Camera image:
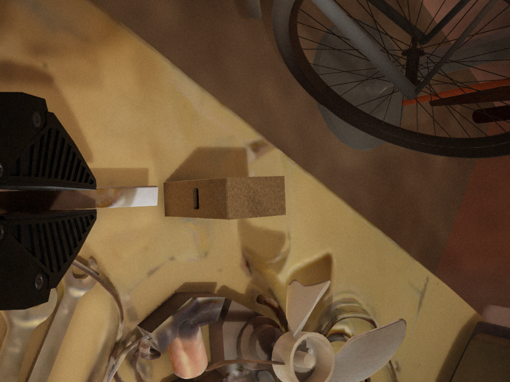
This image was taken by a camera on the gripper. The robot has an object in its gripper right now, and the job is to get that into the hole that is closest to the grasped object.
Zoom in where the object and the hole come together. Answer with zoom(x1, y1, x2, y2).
zoom(70, 130, 210, 270)
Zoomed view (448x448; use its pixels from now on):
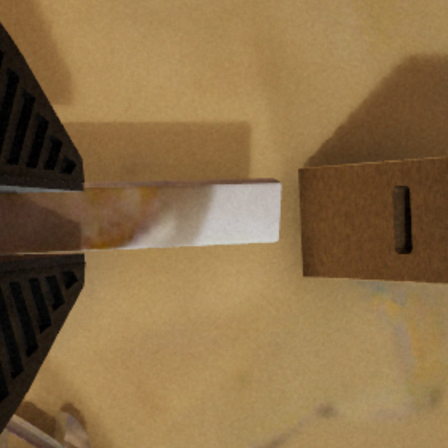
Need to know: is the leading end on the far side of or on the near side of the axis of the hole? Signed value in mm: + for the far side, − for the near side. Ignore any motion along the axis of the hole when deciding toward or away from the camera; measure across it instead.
2.9
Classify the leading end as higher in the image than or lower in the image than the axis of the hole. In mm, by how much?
2.5 mm higher
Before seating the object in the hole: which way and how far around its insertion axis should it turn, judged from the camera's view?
counterclockwise 11°
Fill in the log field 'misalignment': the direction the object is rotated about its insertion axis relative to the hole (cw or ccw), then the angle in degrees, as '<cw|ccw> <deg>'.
cw 11
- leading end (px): (274, 210)
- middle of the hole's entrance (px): (402, 220)
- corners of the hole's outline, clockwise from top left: (392, 186), (409, 185), (412, 254), (395, 254)
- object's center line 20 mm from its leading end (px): (144, 215)
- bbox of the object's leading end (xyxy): [267, 177, 281, 243]
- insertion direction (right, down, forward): [0.81, -0.04, 0.59]
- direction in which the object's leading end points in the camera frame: [0.81, -0.03, 0.58]
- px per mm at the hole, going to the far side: 3.1
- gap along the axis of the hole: 20.2 mm
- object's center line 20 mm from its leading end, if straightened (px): (145, 216)
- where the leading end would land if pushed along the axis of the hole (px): (392, 204)
